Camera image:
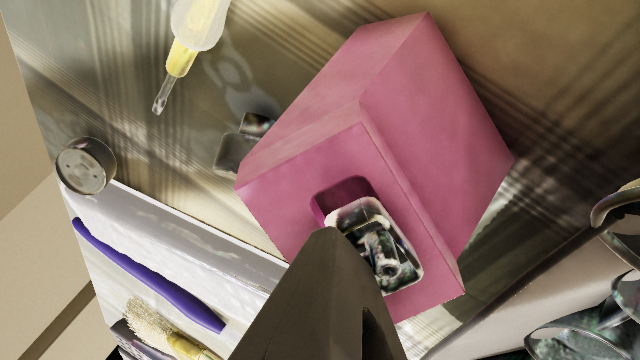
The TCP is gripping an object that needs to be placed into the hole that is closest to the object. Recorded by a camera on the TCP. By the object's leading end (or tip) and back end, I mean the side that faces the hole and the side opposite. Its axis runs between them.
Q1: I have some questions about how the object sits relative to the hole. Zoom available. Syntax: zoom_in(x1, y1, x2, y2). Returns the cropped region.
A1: zoom_in(290, 130, 480, 320)
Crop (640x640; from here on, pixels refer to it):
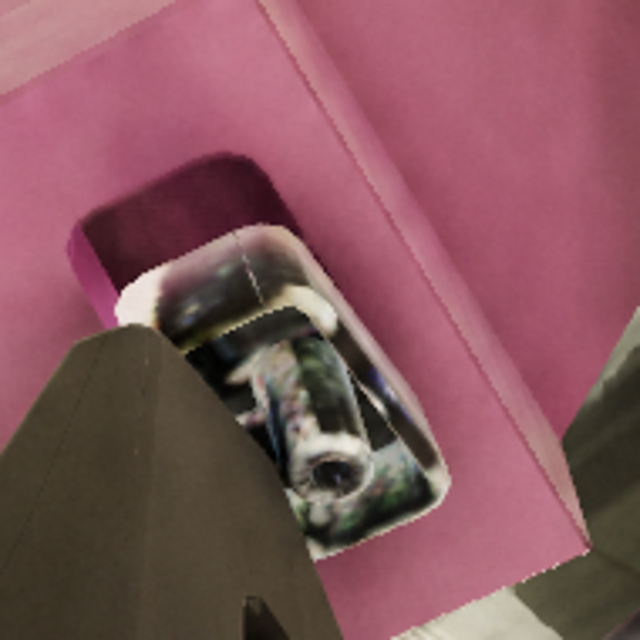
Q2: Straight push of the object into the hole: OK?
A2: No. Tilt the object's back end 5° left and 10° closer to the camera, pivoting on its leading end. Shift the object 2.2 mm left. Then guide it straight in.
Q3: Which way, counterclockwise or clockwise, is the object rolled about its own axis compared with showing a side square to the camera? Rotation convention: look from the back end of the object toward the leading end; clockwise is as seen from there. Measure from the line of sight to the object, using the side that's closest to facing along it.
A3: Counterclockwise
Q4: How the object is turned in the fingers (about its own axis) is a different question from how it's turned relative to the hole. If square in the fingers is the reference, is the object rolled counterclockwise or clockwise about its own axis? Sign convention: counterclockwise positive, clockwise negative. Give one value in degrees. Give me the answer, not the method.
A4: 0
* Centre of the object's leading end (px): [269, 351]
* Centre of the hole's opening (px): [227, 321]
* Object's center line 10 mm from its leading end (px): [300, 481]
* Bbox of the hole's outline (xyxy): [38, 133, 409, 493]
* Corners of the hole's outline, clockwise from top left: [38, 237], [240, 133], [409, 401], [215, 493]
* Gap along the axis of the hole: 4.1 mm
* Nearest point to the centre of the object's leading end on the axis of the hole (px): [230, 360]
